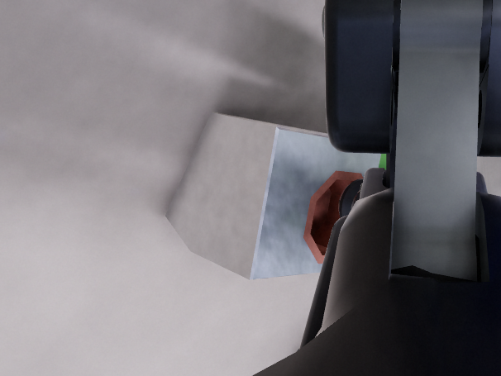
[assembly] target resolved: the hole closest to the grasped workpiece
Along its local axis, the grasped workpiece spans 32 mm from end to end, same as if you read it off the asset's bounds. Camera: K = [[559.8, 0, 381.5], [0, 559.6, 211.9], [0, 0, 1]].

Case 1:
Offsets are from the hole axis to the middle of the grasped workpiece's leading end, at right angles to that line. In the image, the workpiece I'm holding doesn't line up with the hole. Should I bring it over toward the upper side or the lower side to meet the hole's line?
lower
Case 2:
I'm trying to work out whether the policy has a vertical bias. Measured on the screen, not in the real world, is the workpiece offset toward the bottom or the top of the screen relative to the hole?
Top
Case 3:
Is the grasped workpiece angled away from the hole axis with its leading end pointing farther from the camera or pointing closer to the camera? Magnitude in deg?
4 degrees farther
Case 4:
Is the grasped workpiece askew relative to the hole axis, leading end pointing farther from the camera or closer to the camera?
Farther
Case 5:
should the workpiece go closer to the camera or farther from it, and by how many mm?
closer to the camera, 3.4 mm
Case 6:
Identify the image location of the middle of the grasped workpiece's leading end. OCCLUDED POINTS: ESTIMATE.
[353, 202]
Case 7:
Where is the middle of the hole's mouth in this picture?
[340, 217]
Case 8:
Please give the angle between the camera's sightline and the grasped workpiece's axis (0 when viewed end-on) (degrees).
47
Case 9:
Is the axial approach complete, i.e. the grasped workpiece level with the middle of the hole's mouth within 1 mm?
Yes
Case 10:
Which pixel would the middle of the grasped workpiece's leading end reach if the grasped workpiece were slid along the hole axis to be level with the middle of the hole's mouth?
[351, 202]
